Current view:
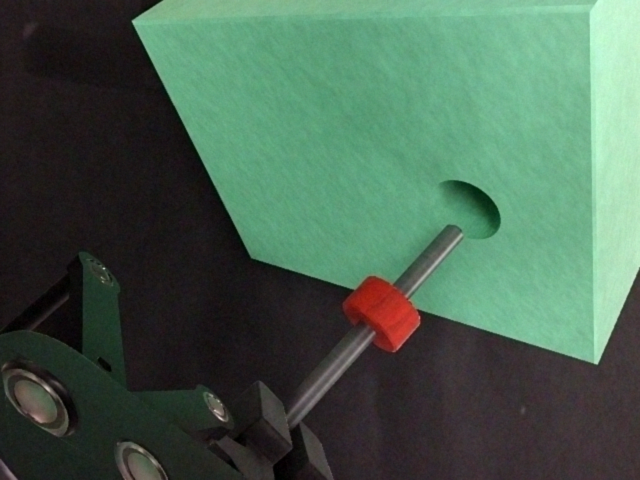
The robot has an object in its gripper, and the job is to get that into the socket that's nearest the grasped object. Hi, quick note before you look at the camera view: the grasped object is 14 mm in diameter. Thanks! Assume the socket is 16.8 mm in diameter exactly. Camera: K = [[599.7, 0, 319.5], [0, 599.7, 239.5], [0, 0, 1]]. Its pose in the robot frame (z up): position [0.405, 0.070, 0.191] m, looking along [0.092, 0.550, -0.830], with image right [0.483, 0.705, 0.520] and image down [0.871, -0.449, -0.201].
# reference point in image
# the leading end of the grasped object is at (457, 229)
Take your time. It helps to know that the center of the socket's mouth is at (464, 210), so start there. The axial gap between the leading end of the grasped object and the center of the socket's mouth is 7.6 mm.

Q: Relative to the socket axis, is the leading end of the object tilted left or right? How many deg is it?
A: 7° right

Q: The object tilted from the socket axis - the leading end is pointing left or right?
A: Right

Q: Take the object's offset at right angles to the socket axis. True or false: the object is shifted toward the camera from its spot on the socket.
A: True

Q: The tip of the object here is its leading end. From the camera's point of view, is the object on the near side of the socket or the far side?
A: The near side.

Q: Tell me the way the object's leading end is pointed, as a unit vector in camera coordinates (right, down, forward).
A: [0.68, -0.68, 0.29]

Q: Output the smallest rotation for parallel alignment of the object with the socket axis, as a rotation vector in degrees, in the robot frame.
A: [-14, -4, 0]

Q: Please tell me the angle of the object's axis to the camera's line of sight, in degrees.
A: 63

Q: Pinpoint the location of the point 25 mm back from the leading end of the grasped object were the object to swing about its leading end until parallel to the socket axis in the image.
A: (398, 313)

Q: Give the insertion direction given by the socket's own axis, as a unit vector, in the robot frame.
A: [-0.25, 0.97, 0.00]

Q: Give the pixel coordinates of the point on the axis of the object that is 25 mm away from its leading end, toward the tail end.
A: (380, 313)

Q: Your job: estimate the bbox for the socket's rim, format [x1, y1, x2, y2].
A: [430, 180, 500, 239]

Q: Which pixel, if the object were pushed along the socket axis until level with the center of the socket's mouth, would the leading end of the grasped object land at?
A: (472, 207)

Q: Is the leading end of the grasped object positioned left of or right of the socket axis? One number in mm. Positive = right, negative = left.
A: 1

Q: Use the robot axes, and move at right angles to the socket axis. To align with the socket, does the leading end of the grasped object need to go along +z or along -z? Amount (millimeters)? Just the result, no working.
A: 3 mm -z

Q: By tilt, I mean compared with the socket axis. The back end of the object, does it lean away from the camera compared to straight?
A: Yes

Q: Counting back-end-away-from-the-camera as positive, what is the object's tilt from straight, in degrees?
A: 13 degrees

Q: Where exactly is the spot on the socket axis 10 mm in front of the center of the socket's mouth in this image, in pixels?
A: (443, 240)
